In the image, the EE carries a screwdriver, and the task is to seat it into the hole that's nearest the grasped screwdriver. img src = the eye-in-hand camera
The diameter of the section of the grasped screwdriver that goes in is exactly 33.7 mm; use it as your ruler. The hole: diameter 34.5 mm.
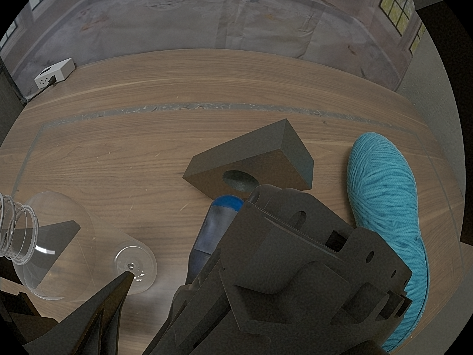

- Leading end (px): [234, 198]
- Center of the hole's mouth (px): [240, 182]
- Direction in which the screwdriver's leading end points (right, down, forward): [0.31, -0.81, 0.50]
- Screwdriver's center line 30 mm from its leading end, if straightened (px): [223, 231]
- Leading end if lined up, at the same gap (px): [235, 198]
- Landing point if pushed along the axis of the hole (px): [240, 182]
